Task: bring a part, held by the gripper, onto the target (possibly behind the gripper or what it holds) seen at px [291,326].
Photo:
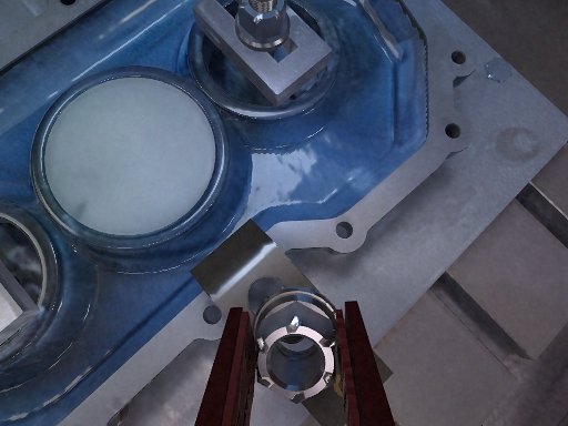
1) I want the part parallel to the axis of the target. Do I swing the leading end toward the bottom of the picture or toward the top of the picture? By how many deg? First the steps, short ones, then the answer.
Leading end at (297, 330)
20 mm back along its center line: (296, 355)
If it were straight, that would be at (303, 336)
The difference has a component of 18.8 px toward the bottom of the picture
At about 3.44 px/mm, that's 18.8 / 3.44 = 5.5 mm
Its tail end leans asin(5.5 / 20) = 16° that way, so its leading end points toward the top of the picture
Answer: down, 16°
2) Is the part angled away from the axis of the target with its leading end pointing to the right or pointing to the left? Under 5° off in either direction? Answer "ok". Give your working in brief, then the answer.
Leading end at (297, 330)
20 mm back along its center line: (296, 355)
If it were straight, that would be at (303, 336)
The difference has a component of 7.5 px to the left
At about 3.26 px/mm, that's 7.5 / 3.26 = 2.3 mm
Its tail end leans asin(2.3 / 20) = 7° that way, so its leading end points to the right
Answer: right
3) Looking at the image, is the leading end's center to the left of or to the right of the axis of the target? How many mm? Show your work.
Leading end at (297, 330), target at (291, 326)
Gap along the axis ≈ 21.2 mm
Pushed straight on, it lands at (292, 325)
Its miss has a component of 0.3 px to the right
Scale that way ≈ 2.43 px/mm
Offset = 0.3 / 2.43 = 0.1 mm
Answer: right, 0.1 mm
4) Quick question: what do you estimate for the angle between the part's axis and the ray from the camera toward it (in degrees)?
21°
